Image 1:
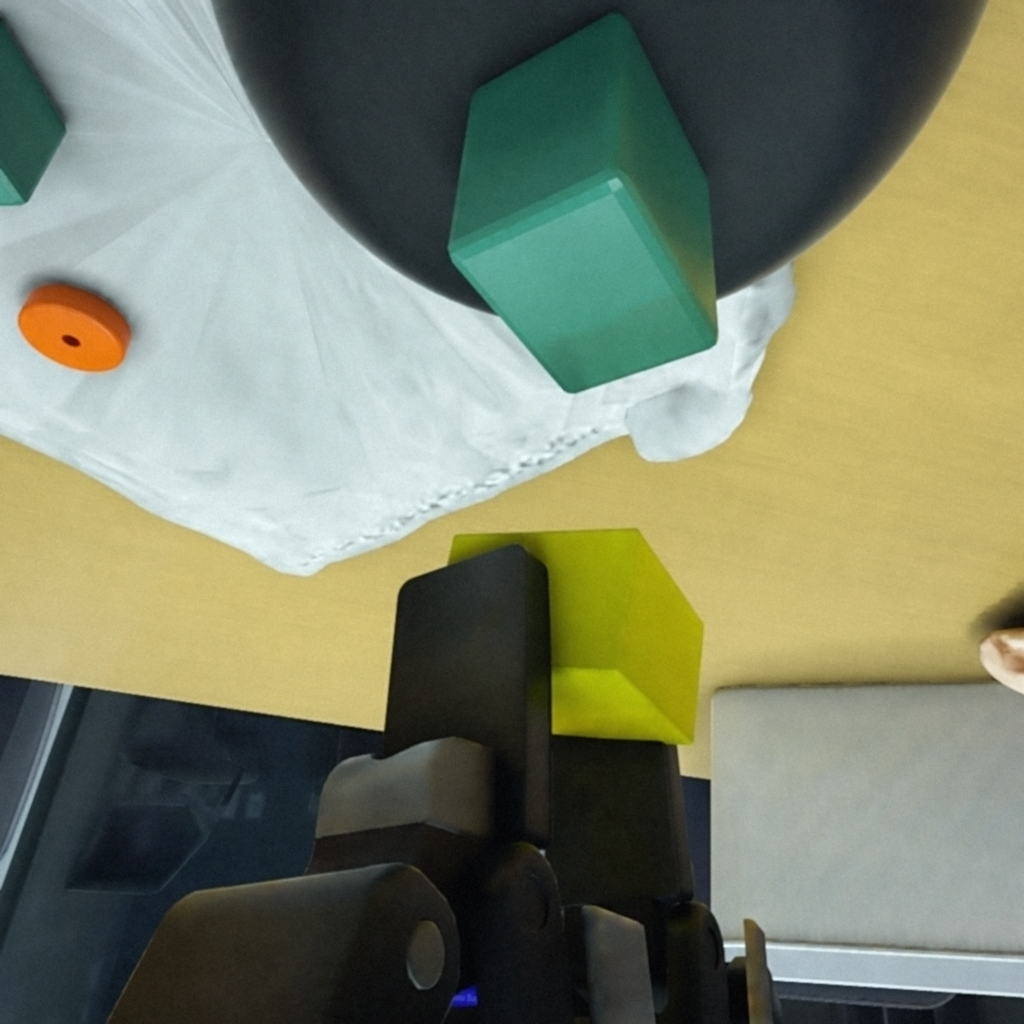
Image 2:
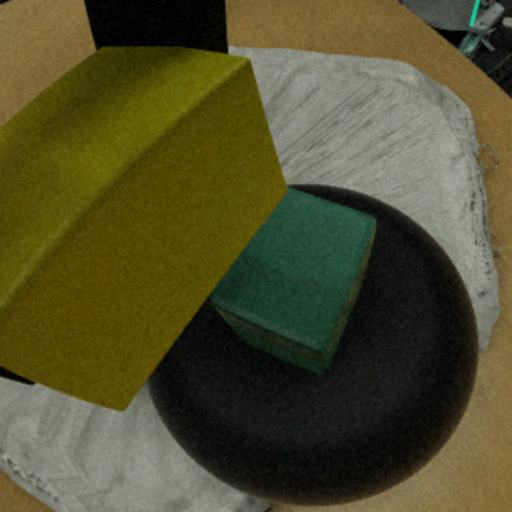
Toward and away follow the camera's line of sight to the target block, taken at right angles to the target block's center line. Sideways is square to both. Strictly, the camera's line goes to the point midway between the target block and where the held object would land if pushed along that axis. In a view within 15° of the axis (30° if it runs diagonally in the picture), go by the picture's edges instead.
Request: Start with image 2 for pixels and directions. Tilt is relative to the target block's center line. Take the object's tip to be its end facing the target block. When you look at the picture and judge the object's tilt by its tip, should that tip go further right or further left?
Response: The tip should go further left.

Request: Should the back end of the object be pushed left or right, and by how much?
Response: Right, 5°

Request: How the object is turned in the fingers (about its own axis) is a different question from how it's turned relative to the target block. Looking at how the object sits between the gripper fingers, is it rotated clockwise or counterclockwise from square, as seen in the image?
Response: Clockwise

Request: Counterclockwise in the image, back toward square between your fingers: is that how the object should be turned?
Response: Yes

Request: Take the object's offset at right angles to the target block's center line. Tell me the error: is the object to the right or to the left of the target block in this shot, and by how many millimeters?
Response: To the left, 25 millimeters

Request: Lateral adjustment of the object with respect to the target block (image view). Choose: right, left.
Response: Right

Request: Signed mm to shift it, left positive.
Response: -25 mm

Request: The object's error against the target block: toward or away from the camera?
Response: Toward

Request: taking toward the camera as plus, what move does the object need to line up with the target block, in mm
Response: -5 mm

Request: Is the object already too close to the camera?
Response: Yes

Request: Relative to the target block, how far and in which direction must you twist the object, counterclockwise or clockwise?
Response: Twist it 7° counterclockwise.

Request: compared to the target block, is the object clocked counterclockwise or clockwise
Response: clockwise

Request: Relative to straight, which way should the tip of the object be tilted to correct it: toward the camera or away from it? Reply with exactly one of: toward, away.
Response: away

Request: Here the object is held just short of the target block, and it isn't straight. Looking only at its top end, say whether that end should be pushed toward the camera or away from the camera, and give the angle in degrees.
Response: Toward the camera, 6°
